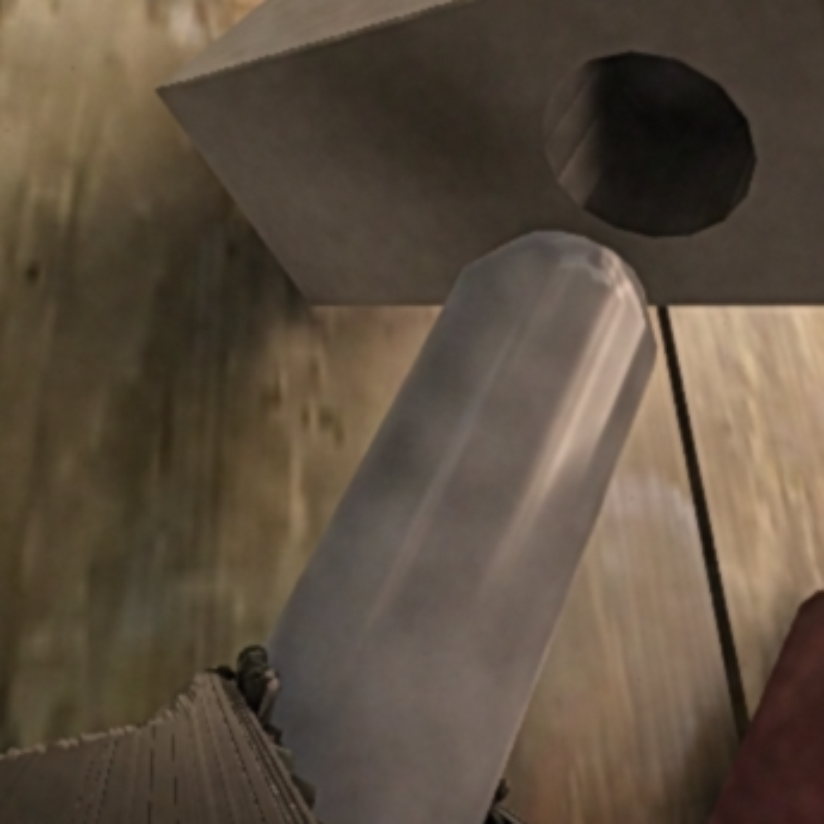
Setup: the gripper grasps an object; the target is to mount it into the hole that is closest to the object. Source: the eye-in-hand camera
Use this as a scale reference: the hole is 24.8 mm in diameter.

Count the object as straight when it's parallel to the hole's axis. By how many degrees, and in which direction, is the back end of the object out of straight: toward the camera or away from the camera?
10°, away from the camera
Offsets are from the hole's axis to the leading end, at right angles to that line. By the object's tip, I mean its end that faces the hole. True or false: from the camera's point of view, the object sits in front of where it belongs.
False
